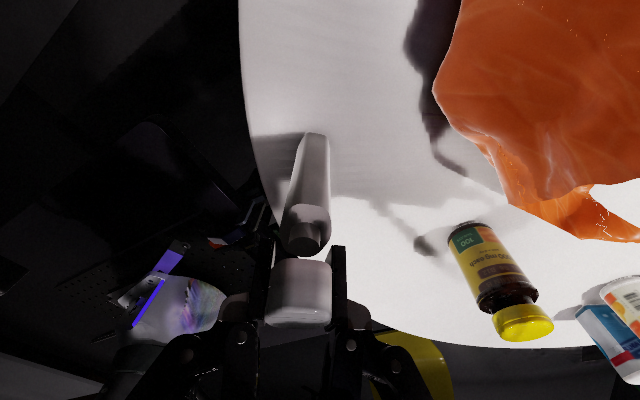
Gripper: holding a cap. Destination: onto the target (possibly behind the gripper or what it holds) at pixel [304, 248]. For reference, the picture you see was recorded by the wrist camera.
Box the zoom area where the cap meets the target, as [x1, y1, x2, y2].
[250, 220, 380, 350]
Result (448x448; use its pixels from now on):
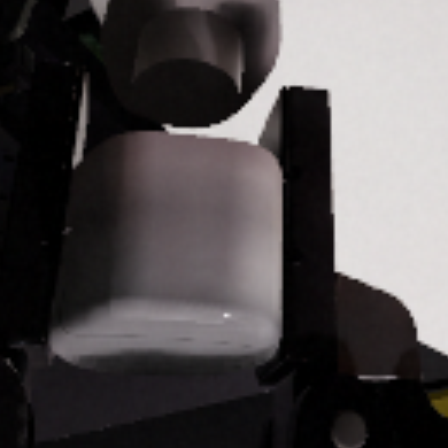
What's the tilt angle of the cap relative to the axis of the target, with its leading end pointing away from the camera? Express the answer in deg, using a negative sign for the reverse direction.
-15
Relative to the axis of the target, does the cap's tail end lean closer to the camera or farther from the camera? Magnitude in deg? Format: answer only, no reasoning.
Farther, 15°
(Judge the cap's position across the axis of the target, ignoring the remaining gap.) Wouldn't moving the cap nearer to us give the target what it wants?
No
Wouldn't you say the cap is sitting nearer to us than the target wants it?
Yes
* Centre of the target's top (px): (186, 96)
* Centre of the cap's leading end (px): (174, 191)
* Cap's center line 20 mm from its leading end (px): (163, 342)
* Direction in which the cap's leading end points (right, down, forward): [0.03, -0.81, 0.58]
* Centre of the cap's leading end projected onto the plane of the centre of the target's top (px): (183, 89)
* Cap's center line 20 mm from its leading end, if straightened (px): (162, 329)
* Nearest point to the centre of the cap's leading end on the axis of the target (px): (177, 198)
